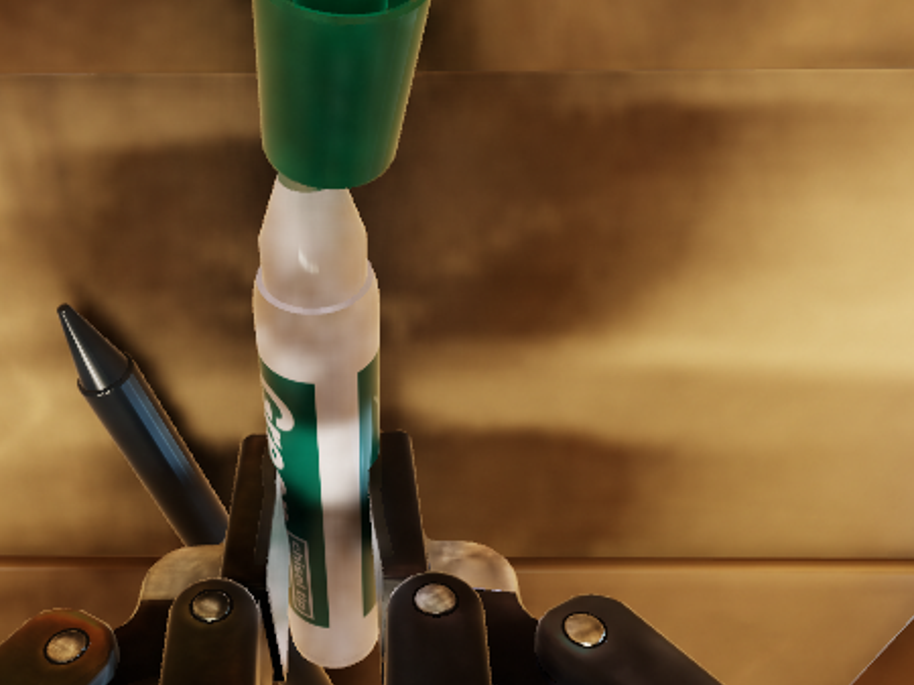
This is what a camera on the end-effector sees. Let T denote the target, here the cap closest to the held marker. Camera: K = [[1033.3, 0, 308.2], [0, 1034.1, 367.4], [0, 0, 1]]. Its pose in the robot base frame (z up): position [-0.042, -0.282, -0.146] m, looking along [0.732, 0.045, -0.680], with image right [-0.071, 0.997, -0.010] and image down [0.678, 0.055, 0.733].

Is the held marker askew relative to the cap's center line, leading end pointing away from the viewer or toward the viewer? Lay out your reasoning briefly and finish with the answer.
Leading end at (308, 174)
50 mm back along its center line: (324, 436)
If it were straight, that would be at (294, 415)
The difference has a component of 20.6 px toward the viewer
At about 4.94 px/mm, that's 20.6 / 4.94 = 4.2 mm
Its tail end leans asin(4.2 / 50) = 5° that way, so its leading end points away from the viewer
Answer: Away
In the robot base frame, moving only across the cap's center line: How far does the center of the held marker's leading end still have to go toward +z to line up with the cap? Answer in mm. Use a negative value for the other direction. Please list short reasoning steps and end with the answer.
Move to the right ≈ 2.3 mm, along [-0.02, 1.00, 0.04]
Move away from the viewer ≈ -1.4 mm, along [-0.04, 0.04, -1.00]
z: 2.3 × 0.04 + -1.4 × -1.0 = 1.5 mm
Answer: 1.5
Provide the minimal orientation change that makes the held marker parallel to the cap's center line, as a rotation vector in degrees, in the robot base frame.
[0, 5, -6]
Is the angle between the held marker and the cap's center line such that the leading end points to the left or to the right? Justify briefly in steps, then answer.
Leading end at (308, 174)
50 mm back along its center line: (324, 436)
If it were straight, that would be at (294, 415)
The difference has a component of 31.3 px to the right
At about 6.18 px/mm, that's 31.3 / 6.18 = 5.1 mm
Its tail end leans asin(5.1 / 50) = 6° that way, so its leading end points to the left
Answer: Left
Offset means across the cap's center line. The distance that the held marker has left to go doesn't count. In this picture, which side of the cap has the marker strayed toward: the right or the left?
It has strayed toward the left.
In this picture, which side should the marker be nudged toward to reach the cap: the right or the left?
It should be nudged toward the right.
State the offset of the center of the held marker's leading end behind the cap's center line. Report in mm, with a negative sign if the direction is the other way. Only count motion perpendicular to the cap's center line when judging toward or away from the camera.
1.4
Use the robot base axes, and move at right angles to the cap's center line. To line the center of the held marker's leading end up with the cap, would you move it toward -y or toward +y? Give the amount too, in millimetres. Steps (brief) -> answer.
Move to the right ≈ 2.3 mm, along [-0.02, 1.00, 0.04]
Move away from the viewer ≈ -1.4 mm, along [-0.04, 0.04, -1.00]
y: 2.3 × 1.0 + -1.4 × 0.04 = 2.2 mm
Answer: 2.2 mm +y
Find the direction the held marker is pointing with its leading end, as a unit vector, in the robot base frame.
[-0.99, -0.12, -0.04]
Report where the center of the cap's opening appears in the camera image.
(329, 147)
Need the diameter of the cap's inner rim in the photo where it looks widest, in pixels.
121
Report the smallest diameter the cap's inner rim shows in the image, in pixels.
75
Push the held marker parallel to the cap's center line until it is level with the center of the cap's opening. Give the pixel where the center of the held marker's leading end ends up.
(310, 138)
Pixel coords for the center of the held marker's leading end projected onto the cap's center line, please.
(326, 182)
